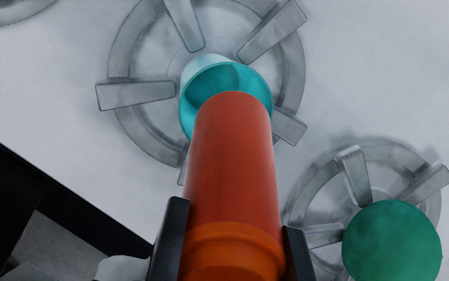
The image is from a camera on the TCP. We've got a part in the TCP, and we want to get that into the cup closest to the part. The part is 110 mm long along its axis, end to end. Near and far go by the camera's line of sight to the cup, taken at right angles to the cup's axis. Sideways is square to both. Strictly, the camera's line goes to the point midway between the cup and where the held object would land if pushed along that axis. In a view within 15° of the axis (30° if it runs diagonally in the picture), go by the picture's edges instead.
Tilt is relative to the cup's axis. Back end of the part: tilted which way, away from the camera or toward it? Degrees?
Away from the camera, 5°
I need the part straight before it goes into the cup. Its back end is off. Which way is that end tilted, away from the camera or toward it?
Away from the camera.
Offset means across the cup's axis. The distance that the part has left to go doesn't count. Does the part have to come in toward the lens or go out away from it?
in
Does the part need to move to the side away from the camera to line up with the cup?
No
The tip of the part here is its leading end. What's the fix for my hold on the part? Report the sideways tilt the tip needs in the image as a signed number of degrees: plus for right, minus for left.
-13°
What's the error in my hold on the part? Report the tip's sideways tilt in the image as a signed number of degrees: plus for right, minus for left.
13°
